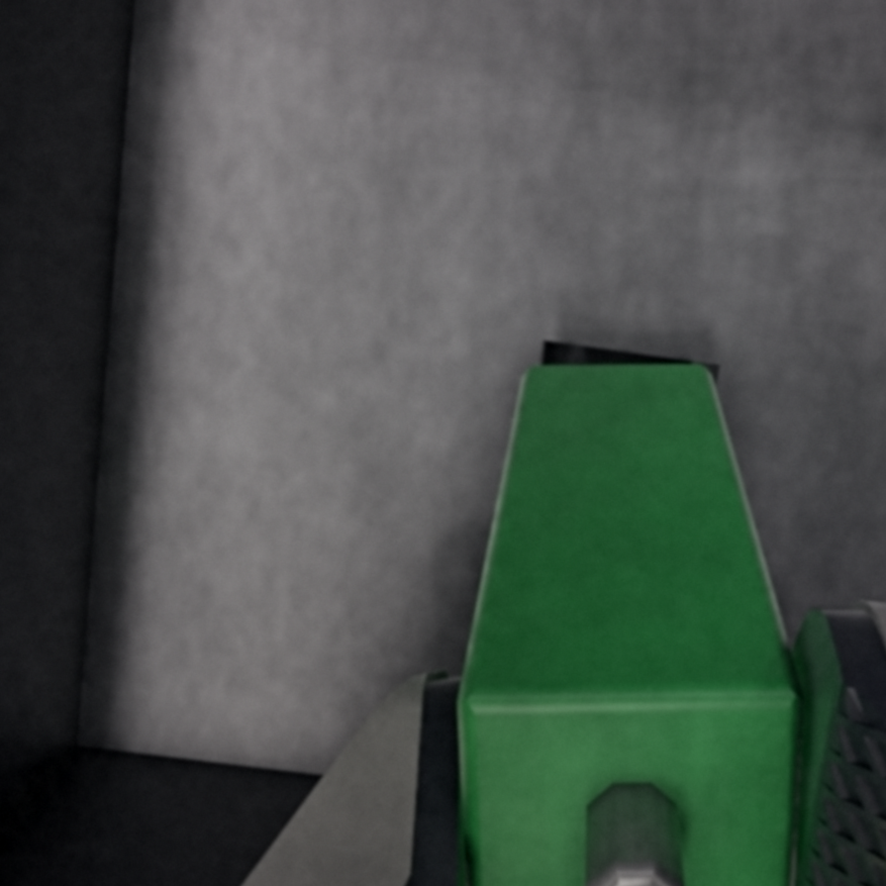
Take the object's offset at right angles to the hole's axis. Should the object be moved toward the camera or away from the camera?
away from the camera
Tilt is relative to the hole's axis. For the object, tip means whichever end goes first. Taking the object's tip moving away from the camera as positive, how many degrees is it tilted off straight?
-5°
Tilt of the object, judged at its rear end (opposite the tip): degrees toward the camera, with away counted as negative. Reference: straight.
-5°
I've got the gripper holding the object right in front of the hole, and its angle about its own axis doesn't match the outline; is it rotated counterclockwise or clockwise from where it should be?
It's rotated 9° counterclockwise from where it should be.
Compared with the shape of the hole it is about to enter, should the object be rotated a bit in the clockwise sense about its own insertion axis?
Yes
